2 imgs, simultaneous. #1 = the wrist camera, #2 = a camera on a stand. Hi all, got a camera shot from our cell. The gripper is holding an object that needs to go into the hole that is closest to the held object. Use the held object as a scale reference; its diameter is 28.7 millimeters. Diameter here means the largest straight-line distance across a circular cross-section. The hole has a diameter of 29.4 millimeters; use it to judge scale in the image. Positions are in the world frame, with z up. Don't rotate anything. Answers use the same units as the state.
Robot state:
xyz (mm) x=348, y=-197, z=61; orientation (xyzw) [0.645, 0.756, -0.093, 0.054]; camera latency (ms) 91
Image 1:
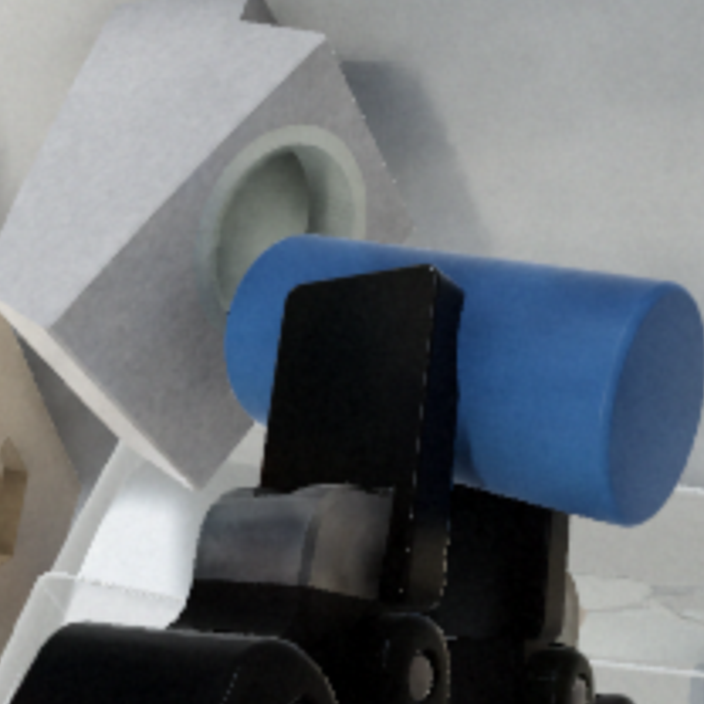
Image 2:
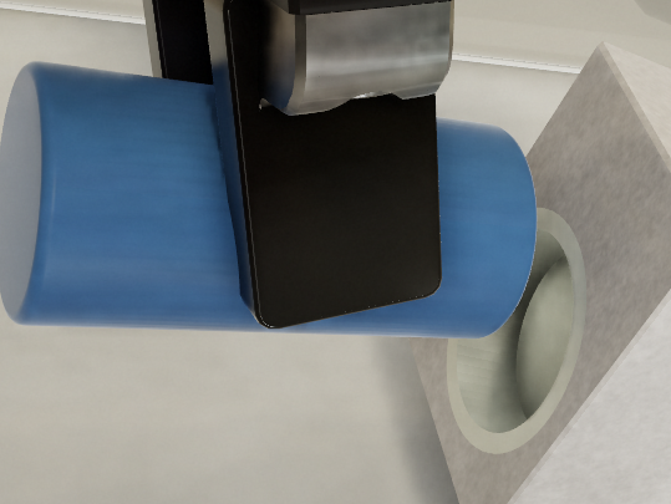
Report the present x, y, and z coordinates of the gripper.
x=348, y=-197, z=61
